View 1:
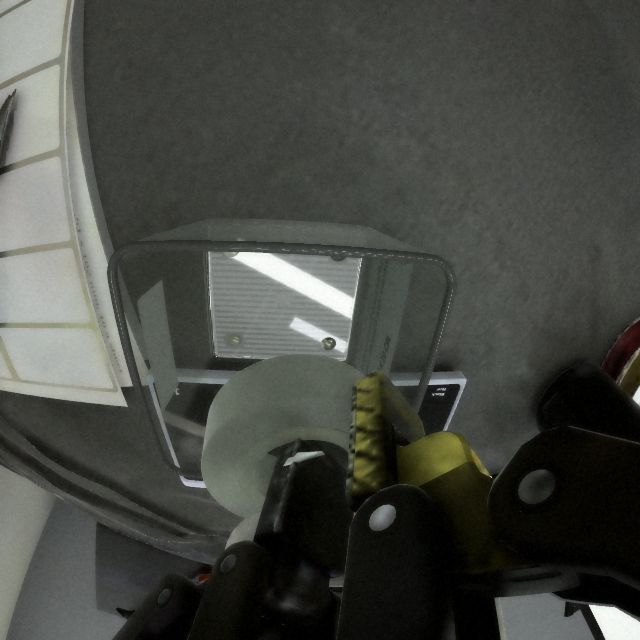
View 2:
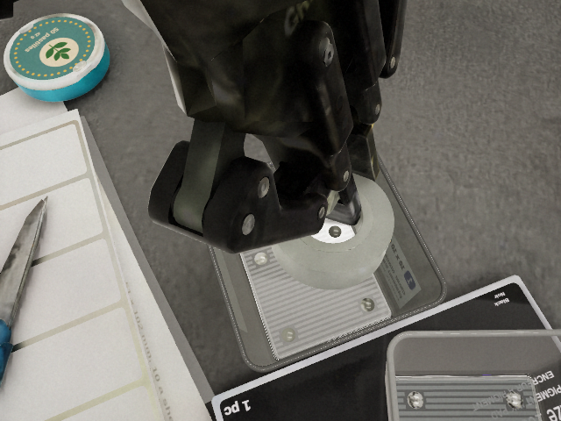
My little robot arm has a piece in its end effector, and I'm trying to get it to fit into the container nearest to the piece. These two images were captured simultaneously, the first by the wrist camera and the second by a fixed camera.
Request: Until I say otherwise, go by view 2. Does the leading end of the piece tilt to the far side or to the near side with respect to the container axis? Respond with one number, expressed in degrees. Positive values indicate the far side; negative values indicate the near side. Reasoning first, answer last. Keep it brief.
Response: If it were straight, the piece would be seen about 21° from end-on
It's seen about 28° from end-on
Its tail end leans 28 - 21 = 7° to the far side, so its leading end points to the near side
Answer: -7

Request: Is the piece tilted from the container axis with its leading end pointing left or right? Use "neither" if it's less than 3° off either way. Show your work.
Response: Leading end at (328, 235)
10 mm back along its center line: (329, 225)
If it were straight, that would be at (328, 227)
The difference has a component of 1.0 px right
At about 2.25 px/mm, that's 1.0 / 2.25 = 0.4 mm
Its tail end leans asin(0.4 / 10) = 2° that way, so its leading end points left
Answer: neither

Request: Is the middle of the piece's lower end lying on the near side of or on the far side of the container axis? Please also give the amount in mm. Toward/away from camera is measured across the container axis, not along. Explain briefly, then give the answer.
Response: View 2: leading end at (328, 235), container at (312, 239)
View 1: leading end at (296, 429), container at (277, 399)
Let g be the gap along the axis, d the offset away from view 2's camera, and s the offset to the right in view 2
s ≈ 7.0 mm
In view 2 it looks 1.9 mm out along the axis: 0.35 g + 0.93 d - 0.04 s = 1.9
In view 1 it looks 9.1 mm out along the axis: 0.68 g - 0.68 d + 0.29 s = 9.1
Solving: g = 9.3 mm, d = -1.1 mm
Answer: Near side, 1.1 mm
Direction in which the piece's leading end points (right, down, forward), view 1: [-0.17, -0.40, 0.90]
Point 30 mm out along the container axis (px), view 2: (313, 214)
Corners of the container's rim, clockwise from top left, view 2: (193, 190), (363, 131), (449, 295), (251, 372)
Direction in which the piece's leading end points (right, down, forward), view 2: [0.01, 0.52, 0.86]
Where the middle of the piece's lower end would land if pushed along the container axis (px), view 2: (327, 242)
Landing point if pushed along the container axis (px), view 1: (295, 408)

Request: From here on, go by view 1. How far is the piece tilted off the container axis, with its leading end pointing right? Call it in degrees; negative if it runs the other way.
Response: -5

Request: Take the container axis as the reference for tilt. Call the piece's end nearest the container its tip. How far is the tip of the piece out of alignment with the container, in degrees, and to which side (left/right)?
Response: 5 degrees, left

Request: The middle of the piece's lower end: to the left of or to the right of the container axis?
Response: Right

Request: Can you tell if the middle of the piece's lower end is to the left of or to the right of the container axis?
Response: Right
